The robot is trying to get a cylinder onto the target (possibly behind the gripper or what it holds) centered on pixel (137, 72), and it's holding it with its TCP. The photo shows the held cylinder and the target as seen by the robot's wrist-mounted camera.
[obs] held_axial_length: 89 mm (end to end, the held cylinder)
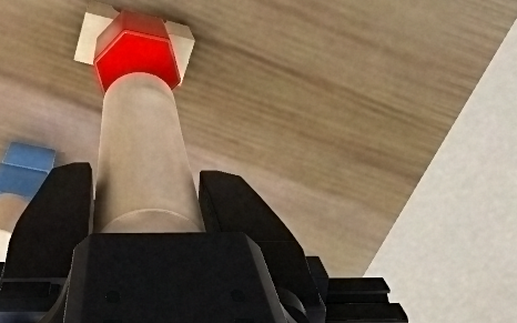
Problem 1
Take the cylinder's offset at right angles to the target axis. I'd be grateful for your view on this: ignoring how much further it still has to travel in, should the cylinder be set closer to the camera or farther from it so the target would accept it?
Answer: closer
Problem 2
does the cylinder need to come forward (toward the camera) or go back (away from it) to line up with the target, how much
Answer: forward, 4.4 mm
